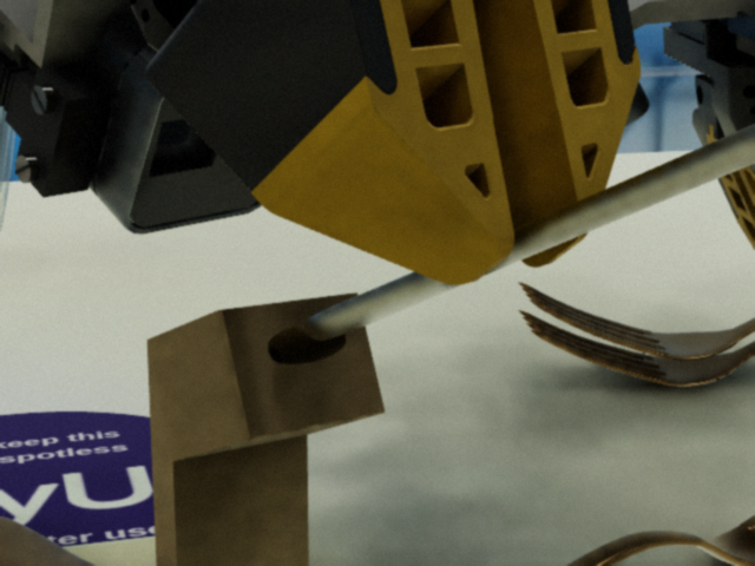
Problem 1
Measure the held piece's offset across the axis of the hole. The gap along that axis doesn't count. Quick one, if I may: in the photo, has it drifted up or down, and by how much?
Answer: Up, 1.8 mm
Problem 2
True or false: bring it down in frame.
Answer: True
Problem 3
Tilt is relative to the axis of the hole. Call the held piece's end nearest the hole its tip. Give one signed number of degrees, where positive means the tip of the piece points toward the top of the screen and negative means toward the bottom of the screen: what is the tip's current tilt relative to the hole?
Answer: -2
